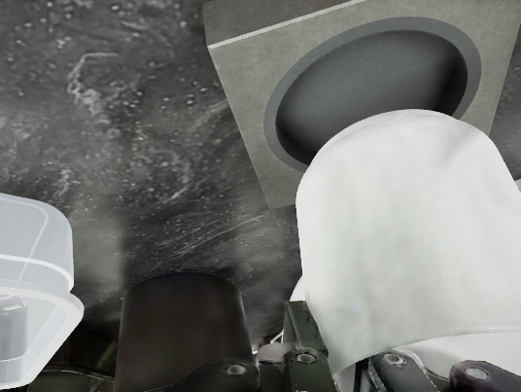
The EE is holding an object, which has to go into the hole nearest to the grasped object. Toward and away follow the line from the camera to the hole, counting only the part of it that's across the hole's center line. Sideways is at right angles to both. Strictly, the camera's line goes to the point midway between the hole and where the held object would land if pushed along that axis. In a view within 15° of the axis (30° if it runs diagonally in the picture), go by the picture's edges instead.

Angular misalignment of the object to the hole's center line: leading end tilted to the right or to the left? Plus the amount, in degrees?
2° right
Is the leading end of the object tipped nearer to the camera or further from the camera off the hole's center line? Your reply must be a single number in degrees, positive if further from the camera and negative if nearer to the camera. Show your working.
If it were straight, the object would be seen about 57° from end-on
It's seen about 48° from end-on
Its tail end leans 57 - 48 = 9° nearer to the camera, so its leading end points further from the camera
Answer: 9
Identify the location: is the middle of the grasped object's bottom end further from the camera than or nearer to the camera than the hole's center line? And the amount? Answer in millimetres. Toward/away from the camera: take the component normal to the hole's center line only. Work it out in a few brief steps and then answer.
Leading end at [388, 174], hole at [368, 111]
Gap along the axis ≈ 23.6 mm
Pushed straight in, it lands at [373, 130]
Its miss has a component of 19.9 px further from the camera
Scale that way ≈ 1.51 px/mm
Offset = 19.9 / 1.51 = 13.2 mm
Answer: 13.2 mm further
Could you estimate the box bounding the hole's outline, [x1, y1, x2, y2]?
[275, 30, 467, 169]
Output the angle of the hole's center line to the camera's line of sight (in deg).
50
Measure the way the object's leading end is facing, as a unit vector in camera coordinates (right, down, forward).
[0.01, -0.79, 0.62]
